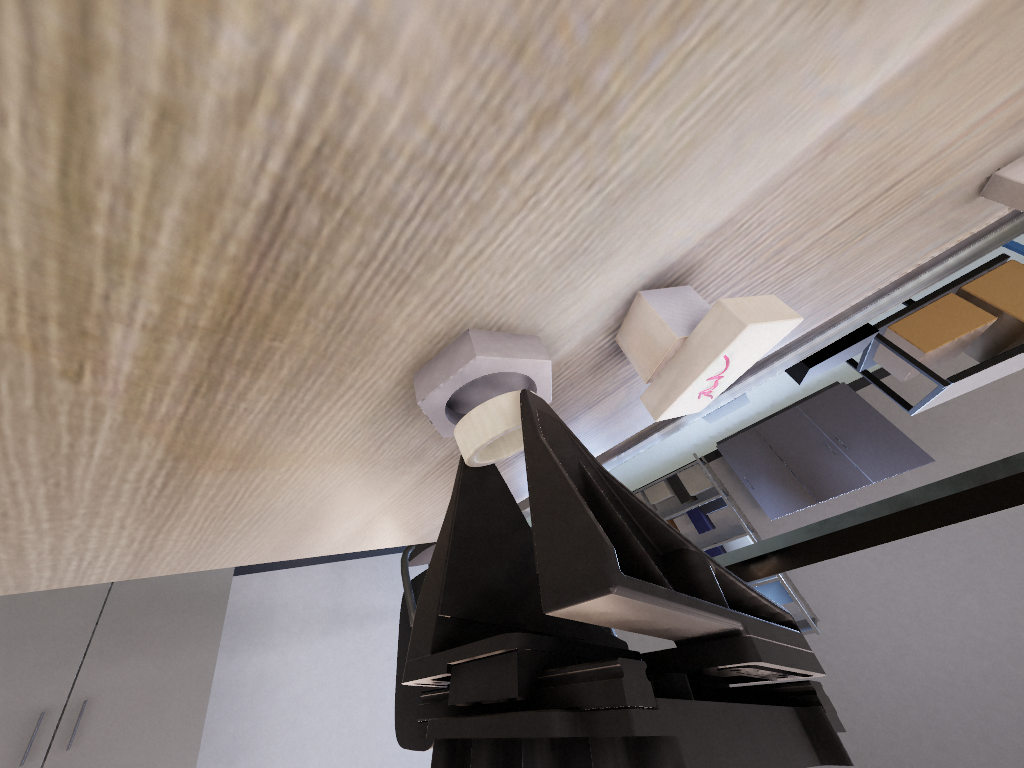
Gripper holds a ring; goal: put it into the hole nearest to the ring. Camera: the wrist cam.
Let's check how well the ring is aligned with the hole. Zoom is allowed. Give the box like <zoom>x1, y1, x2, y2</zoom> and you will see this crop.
<zoom>410, 290, 610, 490</zoom>
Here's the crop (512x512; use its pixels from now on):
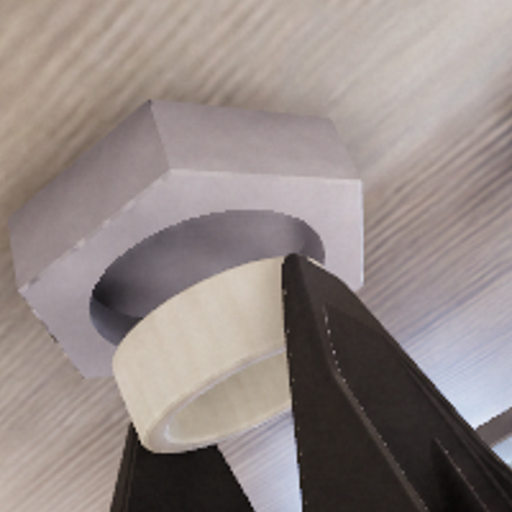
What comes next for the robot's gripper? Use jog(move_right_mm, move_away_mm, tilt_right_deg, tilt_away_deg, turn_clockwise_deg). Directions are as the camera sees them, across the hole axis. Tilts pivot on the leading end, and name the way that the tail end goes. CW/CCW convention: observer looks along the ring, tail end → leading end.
jog(0.0, 0.0, -8, -8, 0)
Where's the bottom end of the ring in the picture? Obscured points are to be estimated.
x=222, y=324
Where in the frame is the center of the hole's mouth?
x=210, y=289
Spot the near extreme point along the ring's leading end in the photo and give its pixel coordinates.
x=209, y=276
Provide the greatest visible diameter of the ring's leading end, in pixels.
234
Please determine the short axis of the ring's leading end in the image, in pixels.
85
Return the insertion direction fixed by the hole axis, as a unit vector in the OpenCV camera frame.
[-0.29, -0.77, 0.56]
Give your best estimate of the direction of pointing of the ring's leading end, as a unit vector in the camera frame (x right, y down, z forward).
[-0.43, -0.80, 0.42]
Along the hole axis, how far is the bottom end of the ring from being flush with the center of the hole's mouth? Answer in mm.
8 mm
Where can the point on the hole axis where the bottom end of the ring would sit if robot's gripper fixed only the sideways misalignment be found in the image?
x=221, y=324
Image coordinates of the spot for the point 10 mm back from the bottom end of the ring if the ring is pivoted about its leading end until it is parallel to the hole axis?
x=237, y=371
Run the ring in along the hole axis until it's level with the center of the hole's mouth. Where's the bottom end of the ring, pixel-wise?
x=211, y=289
